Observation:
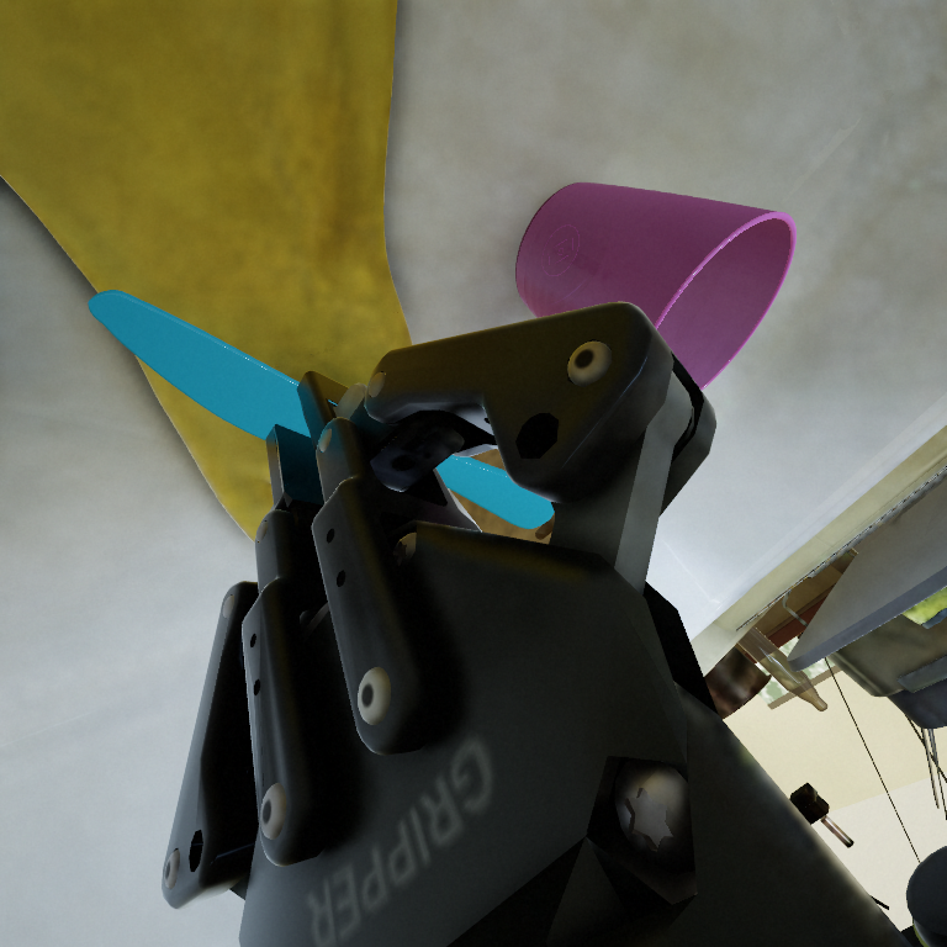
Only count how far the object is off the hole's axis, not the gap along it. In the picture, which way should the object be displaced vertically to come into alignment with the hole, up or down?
Down
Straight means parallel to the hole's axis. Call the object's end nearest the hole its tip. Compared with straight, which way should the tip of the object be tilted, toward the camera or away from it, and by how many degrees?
Away from the camera, 16°
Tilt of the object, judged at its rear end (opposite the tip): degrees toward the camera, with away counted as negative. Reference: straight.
-16°
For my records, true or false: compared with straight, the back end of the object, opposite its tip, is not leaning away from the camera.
False
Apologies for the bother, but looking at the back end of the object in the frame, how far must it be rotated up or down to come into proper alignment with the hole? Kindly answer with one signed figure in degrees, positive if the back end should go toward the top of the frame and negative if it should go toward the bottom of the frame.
-7°
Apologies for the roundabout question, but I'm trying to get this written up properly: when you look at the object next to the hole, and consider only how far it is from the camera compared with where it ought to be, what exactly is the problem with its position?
It's too close to the camera
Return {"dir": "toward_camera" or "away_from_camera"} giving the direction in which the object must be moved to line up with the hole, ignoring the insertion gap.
{"dir": "away_from_camera"}
